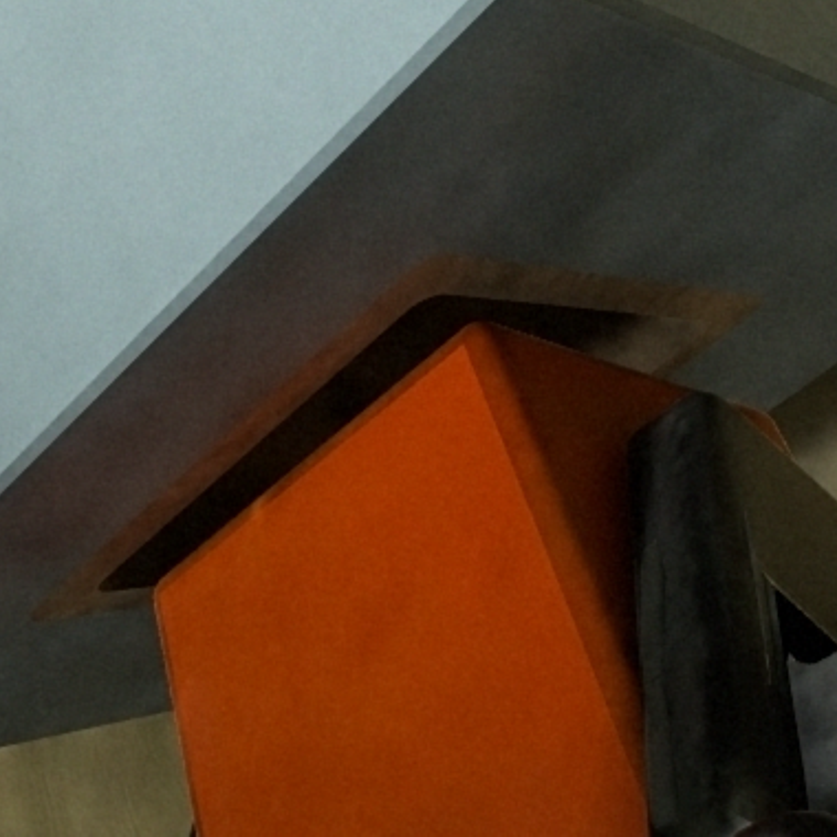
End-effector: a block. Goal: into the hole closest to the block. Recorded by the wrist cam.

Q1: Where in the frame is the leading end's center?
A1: (468, 488)

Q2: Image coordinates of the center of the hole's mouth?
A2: (419, 450)

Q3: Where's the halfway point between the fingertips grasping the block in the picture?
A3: (535, 626)

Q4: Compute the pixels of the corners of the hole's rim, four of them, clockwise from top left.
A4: (87, 594), (427, 291), (717, 322), (415, 554)

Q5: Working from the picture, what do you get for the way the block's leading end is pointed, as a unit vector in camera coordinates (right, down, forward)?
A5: [-0.27, -0.72, 0.65]

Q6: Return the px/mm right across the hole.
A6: 11.4

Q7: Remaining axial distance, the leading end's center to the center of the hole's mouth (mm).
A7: 6 mm

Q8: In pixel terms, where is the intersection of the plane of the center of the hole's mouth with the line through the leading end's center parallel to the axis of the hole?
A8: (439, 431)

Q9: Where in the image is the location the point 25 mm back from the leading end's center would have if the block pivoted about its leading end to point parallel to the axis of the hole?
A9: (618, 788)

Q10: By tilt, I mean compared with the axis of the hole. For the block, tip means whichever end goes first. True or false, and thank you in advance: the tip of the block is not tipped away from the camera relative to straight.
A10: False

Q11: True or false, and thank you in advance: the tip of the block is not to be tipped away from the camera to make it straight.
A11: True

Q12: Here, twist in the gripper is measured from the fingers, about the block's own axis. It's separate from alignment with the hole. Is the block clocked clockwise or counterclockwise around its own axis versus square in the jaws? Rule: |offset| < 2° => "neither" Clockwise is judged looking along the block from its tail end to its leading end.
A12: neither

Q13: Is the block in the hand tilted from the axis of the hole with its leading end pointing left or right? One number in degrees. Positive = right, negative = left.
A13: 6

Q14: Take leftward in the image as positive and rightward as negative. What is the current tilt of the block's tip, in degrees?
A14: -6°

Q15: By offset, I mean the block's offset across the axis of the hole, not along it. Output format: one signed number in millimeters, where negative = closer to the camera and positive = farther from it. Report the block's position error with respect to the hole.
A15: -2

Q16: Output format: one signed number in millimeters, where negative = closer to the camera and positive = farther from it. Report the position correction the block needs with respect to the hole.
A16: 2
